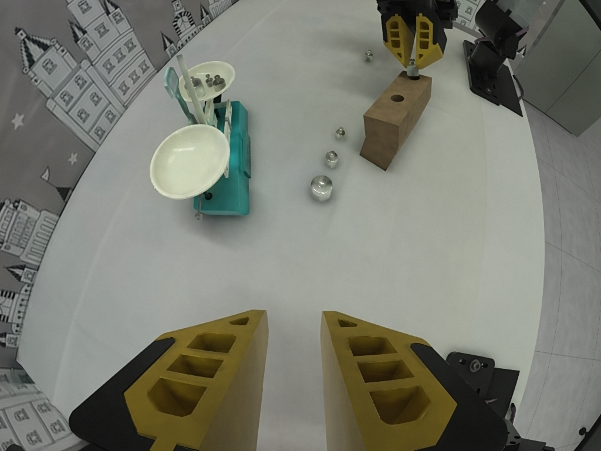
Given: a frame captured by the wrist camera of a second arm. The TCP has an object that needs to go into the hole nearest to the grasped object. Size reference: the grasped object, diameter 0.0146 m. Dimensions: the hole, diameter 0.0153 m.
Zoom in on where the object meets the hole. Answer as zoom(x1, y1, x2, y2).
zoom(370, 20, 470, 120)
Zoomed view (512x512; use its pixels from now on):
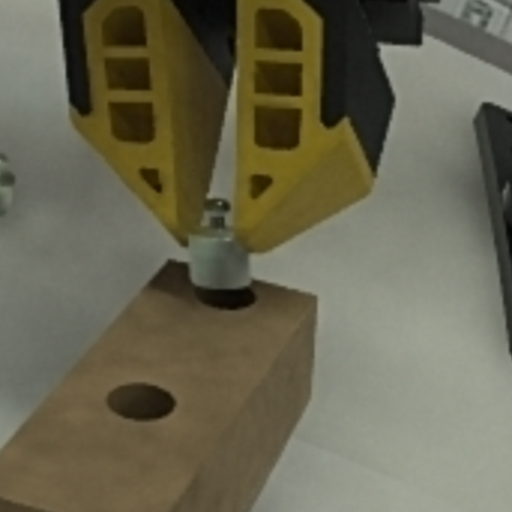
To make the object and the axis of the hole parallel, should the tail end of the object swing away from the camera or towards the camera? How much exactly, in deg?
14° towards
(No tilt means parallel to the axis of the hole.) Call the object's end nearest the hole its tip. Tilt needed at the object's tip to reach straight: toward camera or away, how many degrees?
Away, 14°
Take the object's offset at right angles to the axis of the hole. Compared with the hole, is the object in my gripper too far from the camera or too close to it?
It's too close to the camera.
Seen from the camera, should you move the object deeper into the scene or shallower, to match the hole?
Deeper
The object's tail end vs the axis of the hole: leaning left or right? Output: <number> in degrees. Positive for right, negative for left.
-3
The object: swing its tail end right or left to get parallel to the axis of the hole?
Right
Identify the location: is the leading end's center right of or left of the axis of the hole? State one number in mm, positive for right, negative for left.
-1
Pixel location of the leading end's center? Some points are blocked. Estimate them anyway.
(220, 282)
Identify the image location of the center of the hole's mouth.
(225, 295)
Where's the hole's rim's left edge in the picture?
(194, 292)
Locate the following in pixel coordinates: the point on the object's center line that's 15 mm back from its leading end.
(217, 223)
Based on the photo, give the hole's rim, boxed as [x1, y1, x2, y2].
[194, 280, 256, 309]
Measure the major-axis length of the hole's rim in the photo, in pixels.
62
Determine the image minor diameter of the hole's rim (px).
29
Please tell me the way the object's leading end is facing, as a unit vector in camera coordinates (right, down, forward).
[0.21, 0.69, 0.69]
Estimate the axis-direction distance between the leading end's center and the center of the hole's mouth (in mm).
6
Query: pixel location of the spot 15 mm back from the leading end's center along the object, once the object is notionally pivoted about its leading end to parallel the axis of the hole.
(221, 228)
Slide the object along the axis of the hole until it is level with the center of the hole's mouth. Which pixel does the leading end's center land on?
(220, 302)
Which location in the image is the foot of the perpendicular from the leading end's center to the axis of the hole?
(225, 275)
